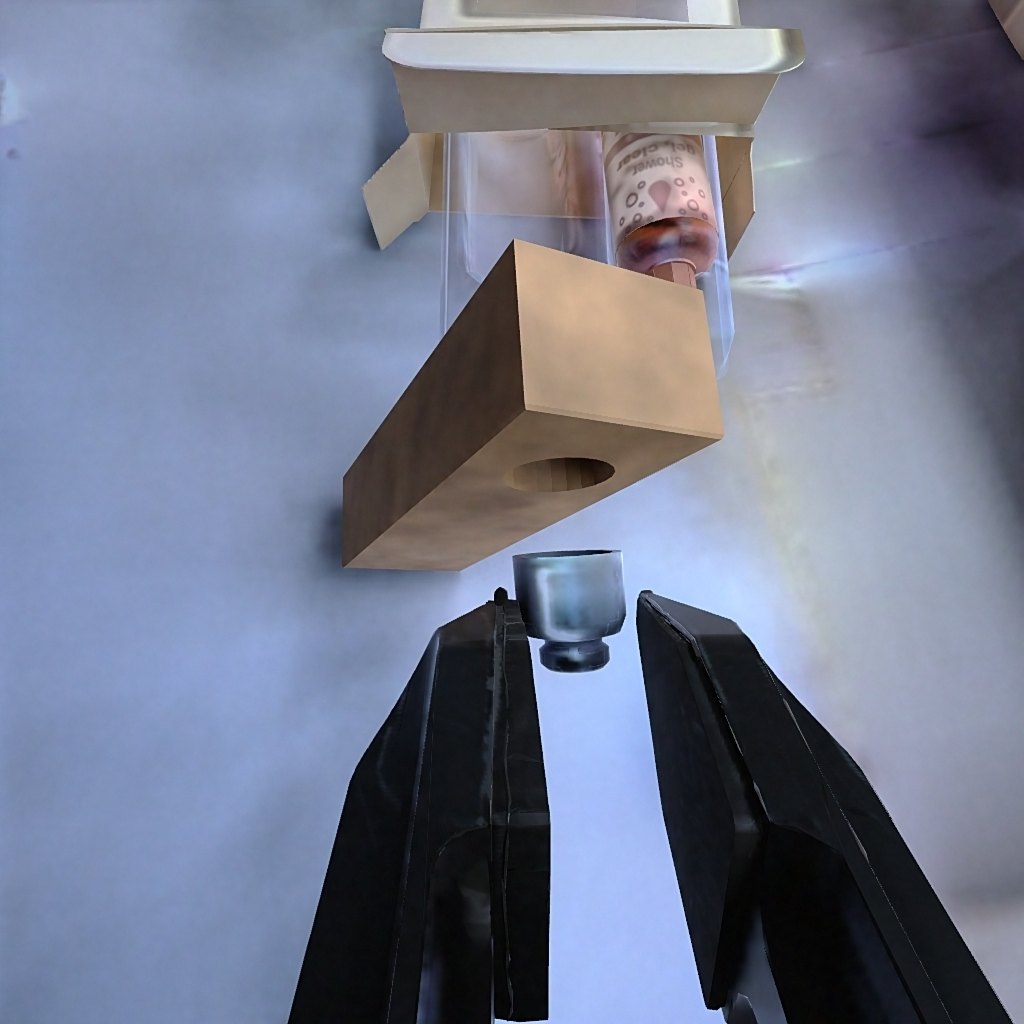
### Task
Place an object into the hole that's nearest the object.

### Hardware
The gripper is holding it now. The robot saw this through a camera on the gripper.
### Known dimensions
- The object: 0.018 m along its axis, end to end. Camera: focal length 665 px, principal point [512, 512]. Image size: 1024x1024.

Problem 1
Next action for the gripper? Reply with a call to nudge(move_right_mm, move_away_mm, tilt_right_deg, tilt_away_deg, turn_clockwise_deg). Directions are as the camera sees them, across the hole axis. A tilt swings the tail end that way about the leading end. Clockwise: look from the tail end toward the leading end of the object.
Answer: nudge(-0.3, -2.3, 0, -15, 0)
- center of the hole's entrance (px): [558, 476]
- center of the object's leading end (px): [566, 552]
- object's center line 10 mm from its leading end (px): [571, 614]
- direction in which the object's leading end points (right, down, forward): [-0.07, -1.00, 0.01]
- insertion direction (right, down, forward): [-0.06, -0.96, 0.27]
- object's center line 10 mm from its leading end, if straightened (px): [571, 615]
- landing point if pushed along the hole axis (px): [560, 480]
